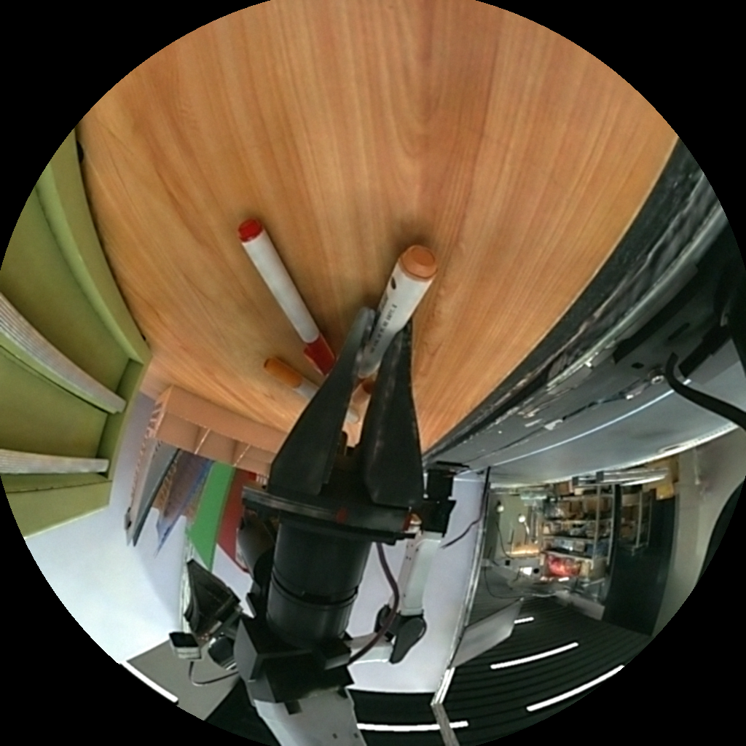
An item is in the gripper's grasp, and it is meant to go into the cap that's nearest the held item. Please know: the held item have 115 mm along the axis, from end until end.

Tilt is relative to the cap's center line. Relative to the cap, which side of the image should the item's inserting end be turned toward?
Left
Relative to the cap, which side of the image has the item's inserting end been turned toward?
Right
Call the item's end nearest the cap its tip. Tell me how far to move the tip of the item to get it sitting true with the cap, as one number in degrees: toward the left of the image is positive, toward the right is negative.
7°
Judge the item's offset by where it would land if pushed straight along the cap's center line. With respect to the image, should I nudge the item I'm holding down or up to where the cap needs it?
down
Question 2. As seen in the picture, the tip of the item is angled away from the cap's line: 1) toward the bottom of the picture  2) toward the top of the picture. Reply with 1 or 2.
2
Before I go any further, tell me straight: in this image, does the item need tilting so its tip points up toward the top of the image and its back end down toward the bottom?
No
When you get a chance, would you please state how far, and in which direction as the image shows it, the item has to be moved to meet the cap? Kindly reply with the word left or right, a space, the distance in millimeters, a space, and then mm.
right 9.6 mm
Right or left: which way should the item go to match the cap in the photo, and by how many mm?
Right, 9.6 mm
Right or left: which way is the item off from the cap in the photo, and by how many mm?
Left, 9.6 mm
